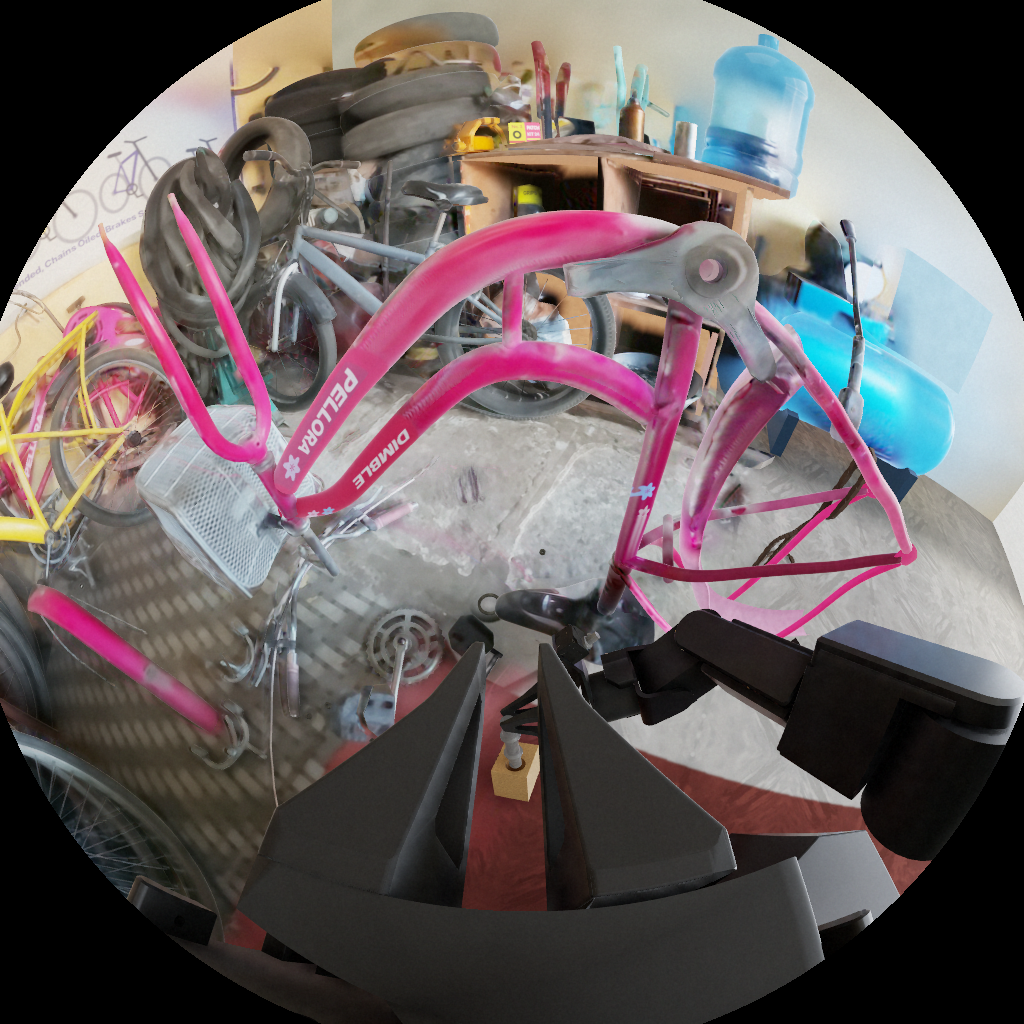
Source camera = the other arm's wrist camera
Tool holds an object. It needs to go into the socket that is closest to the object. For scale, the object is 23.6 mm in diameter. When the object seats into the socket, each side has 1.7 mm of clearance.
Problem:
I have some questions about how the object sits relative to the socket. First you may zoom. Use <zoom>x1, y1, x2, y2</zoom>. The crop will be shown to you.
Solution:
<zoom>460, 670, 560, 770</zoom>
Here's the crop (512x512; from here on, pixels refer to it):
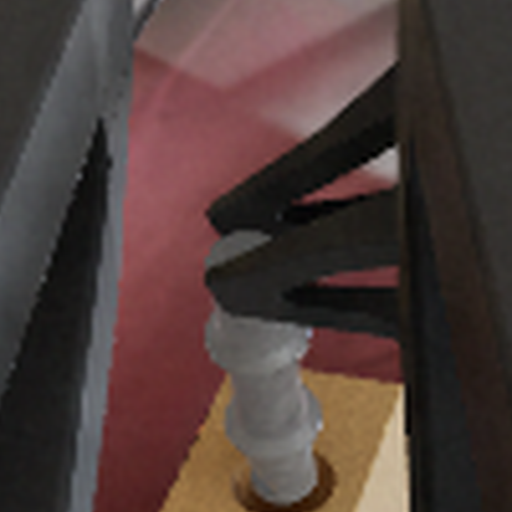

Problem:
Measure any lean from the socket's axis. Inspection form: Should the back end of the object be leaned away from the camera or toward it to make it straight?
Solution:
The back end should be leaned 13° away from the camera.

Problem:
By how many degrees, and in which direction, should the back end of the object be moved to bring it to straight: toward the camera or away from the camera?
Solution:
13°, away from the camera

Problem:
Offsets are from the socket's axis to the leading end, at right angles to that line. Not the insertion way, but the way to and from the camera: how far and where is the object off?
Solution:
4 mm too close to the camera

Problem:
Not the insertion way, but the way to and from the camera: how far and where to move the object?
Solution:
4 mm farther from the camera

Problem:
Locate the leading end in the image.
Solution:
[284, 479]

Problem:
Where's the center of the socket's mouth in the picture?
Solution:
[282, 481]

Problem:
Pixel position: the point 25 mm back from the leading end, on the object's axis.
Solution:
[275, 433]

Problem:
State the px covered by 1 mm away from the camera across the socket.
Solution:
2.7

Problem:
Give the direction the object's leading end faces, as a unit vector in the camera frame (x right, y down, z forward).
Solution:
[0.09, 0.91, 0.40]

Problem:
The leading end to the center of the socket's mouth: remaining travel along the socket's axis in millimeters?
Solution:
6 mm

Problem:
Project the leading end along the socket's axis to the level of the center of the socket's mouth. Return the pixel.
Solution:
[285, 492]
